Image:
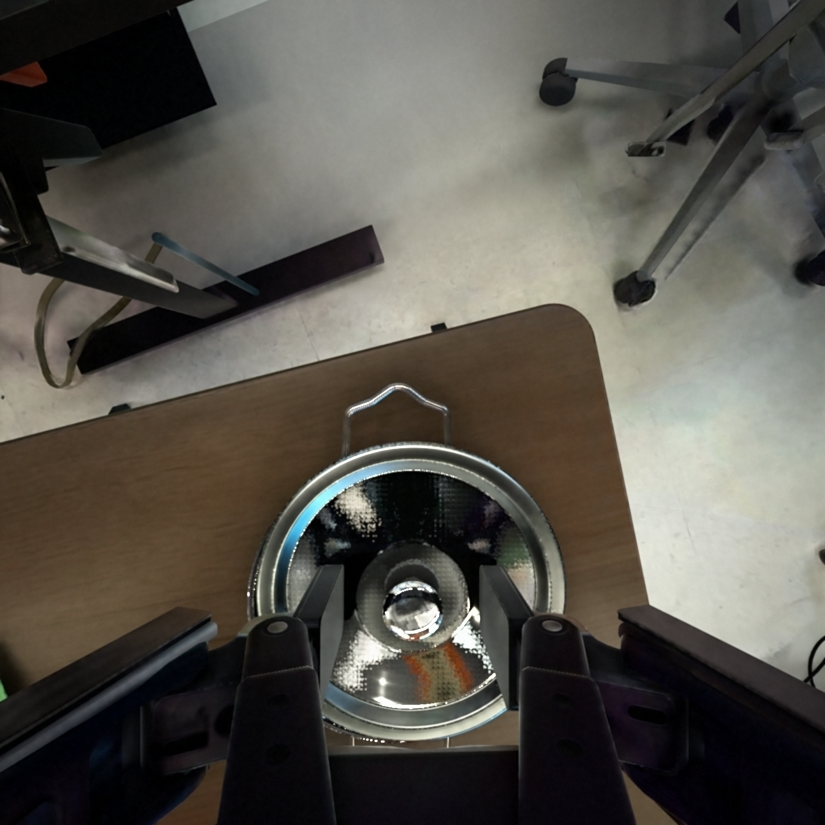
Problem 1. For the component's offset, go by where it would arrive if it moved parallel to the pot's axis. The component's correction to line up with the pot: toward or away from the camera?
Away
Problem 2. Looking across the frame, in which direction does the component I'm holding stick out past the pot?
To the right.
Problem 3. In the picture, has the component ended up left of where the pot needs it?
No
